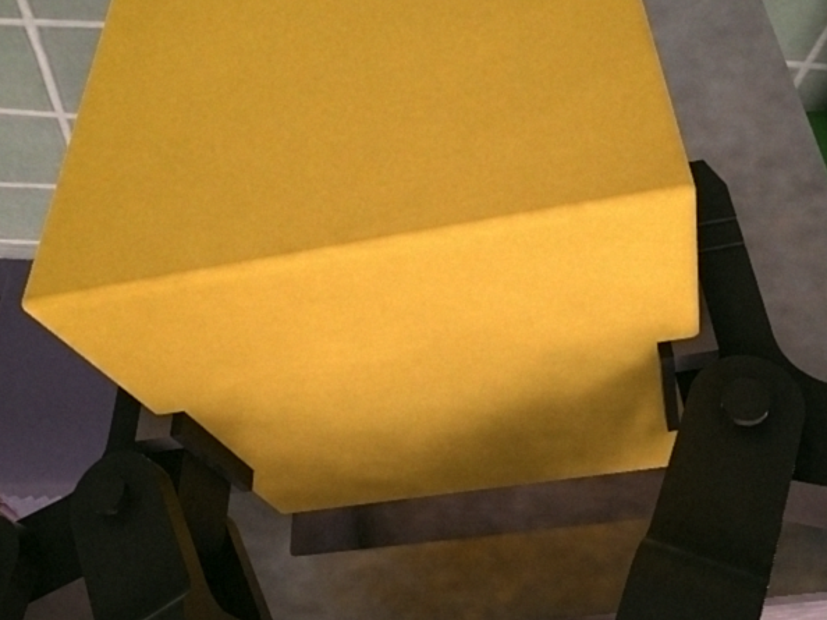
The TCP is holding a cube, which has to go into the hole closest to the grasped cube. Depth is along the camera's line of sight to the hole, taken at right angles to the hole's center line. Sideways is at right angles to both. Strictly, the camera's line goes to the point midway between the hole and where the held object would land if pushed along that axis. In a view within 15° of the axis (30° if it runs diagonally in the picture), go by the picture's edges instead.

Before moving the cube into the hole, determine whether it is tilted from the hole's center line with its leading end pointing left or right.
left

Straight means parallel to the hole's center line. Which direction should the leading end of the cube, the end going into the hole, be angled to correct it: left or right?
right

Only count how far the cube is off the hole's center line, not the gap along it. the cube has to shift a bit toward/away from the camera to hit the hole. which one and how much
toward, 4 mm

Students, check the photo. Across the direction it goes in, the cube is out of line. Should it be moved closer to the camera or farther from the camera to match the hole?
Closer

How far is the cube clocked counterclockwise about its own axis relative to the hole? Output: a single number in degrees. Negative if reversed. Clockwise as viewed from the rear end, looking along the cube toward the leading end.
0.9

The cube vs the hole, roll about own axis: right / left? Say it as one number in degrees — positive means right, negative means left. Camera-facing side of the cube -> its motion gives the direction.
0.9
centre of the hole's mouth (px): (479, 339)
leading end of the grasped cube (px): (467, 309)
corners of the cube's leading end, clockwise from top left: (299, 199), (624, 132), (703, 463), (280, 521)
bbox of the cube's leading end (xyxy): [280, 132, 703, 521]
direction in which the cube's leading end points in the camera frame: [0.26, 0.56, 0.79]
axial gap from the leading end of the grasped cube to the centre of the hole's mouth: 4 mm
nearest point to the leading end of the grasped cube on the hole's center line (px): (473, 329)
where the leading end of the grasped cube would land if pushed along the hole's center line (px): (473, 320)
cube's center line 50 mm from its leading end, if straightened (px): (370, 140)
